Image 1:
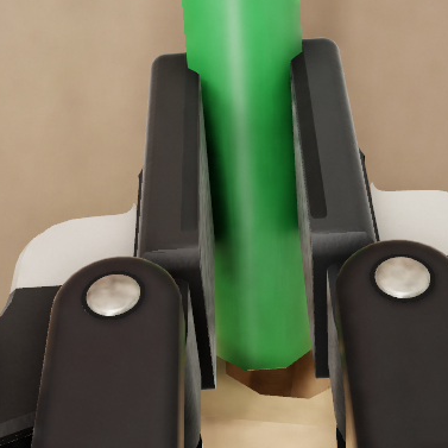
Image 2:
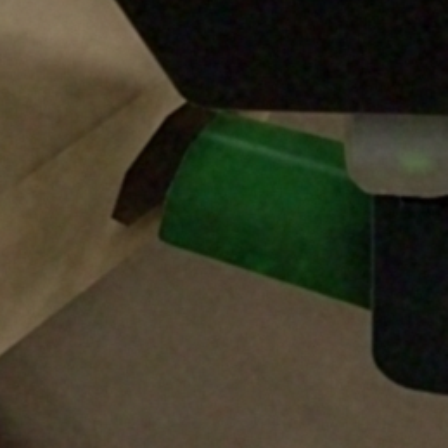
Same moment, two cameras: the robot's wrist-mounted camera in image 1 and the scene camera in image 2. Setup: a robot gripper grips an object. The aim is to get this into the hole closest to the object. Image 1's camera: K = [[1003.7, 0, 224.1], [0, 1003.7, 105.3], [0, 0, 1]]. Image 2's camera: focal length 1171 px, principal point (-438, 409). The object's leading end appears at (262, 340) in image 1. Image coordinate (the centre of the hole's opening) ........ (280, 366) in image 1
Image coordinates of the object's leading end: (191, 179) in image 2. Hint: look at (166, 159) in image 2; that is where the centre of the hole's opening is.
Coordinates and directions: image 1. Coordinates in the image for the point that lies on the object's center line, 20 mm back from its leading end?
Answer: (254, 213)
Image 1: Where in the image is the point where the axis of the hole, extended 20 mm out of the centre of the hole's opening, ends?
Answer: (299, 232)
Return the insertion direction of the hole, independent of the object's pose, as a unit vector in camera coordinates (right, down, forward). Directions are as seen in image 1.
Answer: [-0.11, 0.96, 0.26]
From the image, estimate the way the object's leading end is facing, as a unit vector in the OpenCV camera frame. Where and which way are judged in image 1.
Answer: [0.07, 0.92, 0.38]
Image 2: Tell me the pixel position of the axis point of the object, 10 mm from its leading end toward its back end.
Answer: (291, 208)
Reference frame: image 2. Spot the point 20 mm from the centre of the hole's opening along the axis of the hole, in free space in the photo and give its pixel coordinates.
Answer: (348, 258)
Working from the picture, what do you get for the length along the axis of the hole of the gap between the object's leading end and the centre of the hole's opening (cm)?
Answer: 0.22
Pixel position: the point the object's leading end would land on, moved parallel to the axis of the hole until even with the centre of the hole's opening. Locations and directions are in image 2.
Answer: (173, 170)
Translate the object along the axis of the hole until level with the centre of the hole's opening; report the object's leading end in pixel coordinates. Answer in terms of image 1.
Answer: (261, 354)
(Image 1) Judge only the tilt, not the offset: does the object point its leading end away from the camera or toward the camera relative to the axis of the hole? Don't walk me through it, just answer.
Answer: Away
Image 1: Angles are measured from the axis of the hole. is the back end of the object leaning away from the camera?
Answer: no
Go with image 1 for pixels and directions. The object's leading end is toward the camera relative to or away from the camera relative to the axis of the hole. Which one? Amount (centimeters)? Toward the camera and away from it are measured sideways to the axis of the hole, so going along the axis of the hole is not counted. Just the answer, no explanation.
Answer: 0.27 cm away
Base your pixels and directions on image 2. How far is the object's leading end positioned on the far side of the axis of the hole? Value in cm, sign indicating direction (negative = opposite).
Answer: 0.39
